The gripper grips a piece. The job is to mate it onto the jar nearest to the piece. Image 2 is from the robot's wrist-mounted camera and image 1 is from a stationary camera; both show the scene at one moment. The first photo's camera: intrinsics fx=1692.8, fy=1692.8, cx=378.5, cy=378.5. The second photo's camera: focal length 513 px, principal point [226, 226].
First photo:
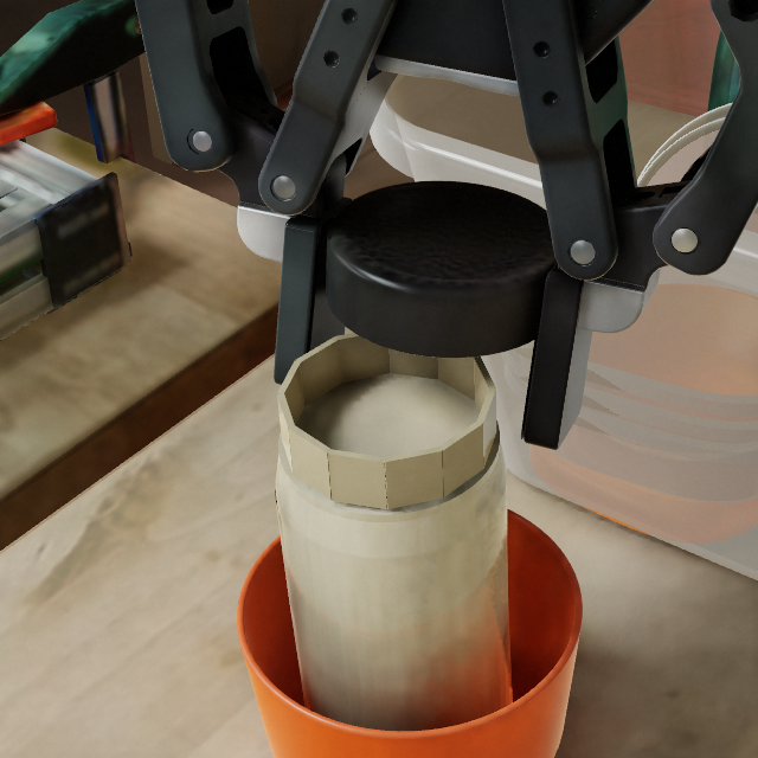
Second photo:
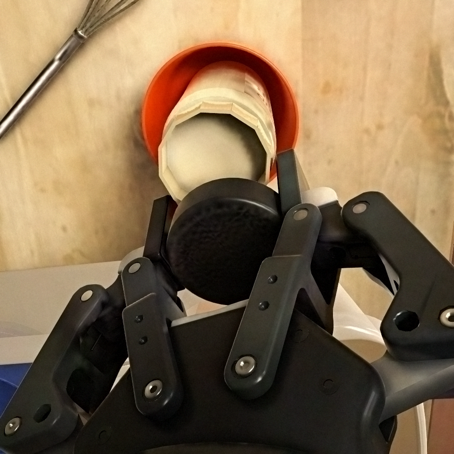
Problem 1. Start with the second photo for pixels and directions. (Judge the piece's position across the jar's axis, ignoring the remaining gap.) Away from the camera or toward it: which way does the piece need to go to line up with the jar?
toward

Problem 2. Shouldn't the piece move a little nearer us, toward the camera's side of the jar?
Yes

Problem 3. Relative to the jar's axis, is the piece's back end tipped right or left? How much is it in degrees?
right, 1°

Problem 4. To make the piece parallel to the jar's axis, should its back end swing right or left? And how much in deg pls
left, 1°

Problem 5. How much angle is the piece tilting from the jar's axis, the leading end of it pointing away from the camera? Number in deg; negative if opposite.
-7

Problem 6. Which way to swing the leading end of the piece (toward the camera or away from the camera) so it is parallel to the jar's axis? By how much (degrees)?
away, 7°

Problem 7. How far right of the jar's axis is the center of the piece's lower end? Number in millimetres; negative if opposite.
+11.5
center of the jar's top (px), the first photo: [386, 390]
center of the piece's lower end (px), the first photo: [443, 297]
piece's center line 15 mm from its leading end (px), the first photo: [448, 232]
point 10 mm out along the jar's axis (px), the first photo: [384, 349]
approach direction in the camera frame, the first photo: [0.05, 0.79, 0.61]
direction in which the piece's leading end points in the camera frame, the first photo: [-0.04, 0.85, 0.53]
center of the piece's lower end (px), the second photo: [234, 233]
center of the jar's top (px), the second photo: [214, 165]
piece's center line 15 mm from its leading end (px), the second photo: [232, 256]
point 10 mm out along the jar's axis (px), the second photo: [212, 174]
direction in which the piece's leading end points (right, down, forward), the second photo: [0.06, -0.56, 0.83]
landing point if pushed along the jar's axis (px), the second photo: [234, 227]
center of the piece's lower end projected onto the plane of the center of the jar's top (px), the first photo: [444, 317]

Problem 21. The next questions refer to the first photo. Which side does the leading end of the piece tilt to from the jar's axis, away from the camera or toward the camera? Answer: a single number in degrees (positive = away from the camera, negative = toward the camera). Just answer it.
-5

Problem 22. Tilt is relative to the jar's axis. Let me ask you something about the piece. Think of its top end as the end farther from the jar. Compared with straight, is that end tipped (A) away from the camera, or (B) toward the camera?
A
